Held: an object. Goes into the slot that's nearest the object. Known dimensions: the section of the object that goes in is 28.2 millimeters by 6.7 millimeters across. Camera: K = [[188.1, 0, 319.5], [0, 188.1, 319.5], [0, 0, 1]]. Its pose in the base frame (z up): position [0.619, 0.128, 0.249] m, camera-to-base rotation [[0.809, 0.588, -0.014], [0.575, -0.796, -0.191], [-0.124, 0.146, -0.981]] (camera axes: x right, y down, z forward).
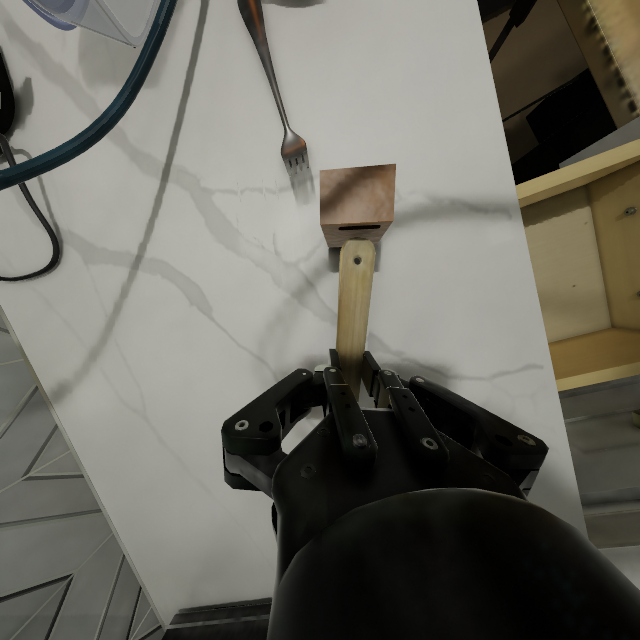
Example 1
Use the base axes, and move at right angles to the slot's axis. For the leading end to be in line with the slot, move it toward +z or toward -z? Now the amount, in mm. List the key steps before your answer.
Move to the right ≈ -0.1 mm, along [0.81, 0.59, 0.07]
Move away from the viewer ≈ -12.0 mm, along [0.06, 0.04, -1.00]
z: -0.1 × 0.07 + -12.0 × -1.0 = 12.0 mm
Answer: +z, 12.0 mm
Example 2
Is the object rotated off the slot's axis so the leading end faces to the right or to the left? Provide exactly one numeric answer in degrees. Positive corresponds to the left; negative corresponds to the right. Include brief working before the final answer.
Leading end at [359, 237]
50 mm back along its center line: [353, 300]
If it were straight, that would be at [357, 301]
The difference has a component of 4.3 px to the left
At about 1.22 px/mm, that's 4.3 / 1.22 = 3.5 mm
Its rear end leans asin(3.5 / 50) = 4° that way, so its leading end points to the right
Answer: -4
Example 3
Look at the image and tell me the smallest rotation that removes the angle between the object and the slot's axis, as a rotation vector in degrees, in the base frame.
[0, 0, 4]
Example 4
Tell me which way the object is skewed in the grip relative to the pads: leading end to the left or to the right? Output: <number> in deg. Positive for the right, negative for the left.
-1
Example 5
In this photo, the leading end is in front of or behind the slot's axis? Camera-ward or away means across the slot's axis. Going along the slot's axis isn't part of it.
Behind
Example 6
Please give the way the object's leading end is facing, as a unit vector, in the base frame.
[-0.53, 0.85, 0.01]
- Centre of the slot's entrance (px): [359, 227]
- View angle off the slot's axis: 73 degrees
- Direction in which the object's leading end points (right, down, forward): [0.06, -0.99, -0.16]
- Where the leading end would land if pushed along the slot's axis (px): [359, 232]
